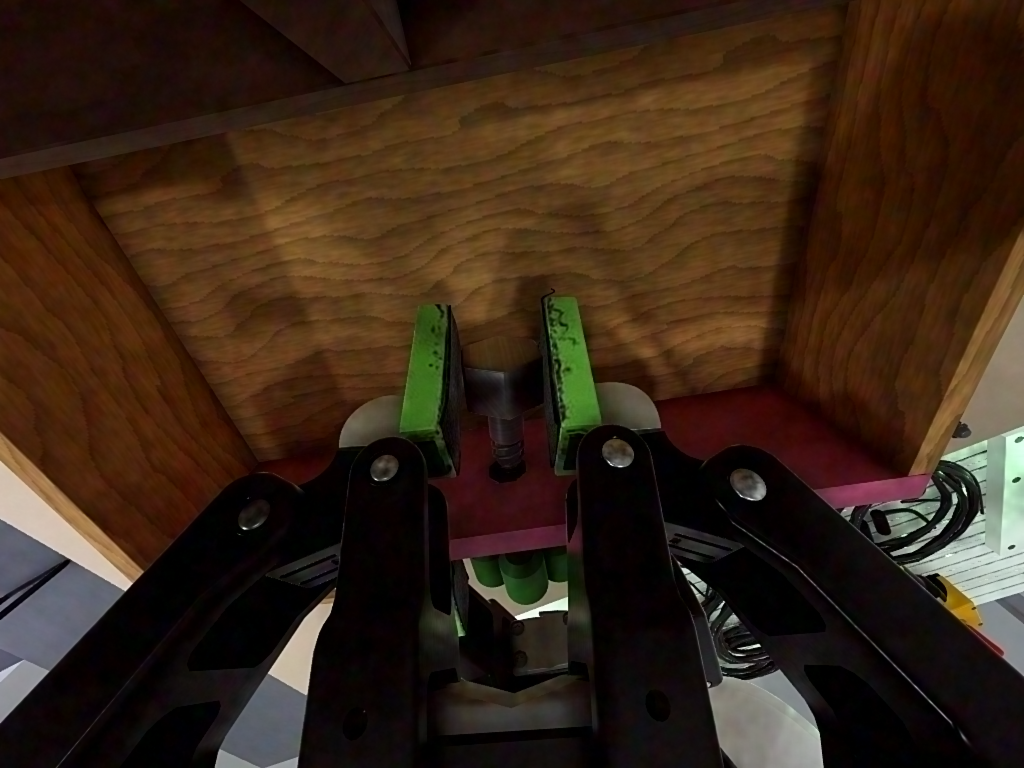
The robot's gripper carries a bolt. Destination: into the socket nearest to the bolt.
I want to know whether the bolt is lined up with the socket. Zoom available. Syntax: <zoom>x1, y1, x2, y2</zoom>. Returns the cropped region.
<zoom>450, 350, 600, 500</zoom>
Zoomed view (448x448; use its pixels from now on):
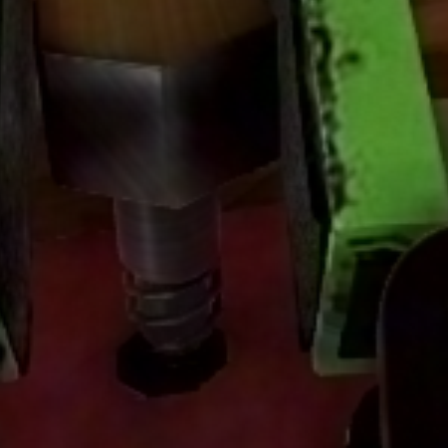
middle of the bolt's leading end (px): [177, 339]
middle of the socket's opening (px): [170, 349]
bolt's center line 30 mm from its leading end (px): [156, 75]
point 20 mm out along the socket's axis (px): [133, 188]
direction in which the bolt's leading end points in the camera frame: [0.06, 0.87, 0.48]
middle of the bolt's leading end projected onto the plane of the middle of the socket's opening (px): [181, 358]
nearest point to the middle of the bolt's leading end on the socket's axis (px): [166, 331]
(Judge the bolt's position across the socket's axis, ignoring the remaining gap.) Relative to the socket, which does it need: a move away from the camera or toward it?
away
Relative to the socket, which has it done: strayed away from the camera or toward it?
toward
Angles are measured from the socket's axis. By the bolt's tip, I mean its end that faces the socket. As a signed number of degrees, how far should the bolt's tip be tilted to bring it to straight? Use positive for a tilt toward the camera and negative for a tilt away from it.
+2°
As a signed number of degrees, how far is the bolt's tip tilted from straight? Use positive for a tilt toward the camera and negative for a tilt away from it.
-2°
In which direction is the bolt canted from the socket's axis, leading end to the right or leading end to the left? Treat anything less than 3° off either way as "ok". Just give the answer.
left
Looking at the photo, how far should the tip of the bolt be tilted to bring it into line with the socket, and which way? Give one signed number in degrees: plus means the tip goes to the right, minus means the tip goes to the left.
6°
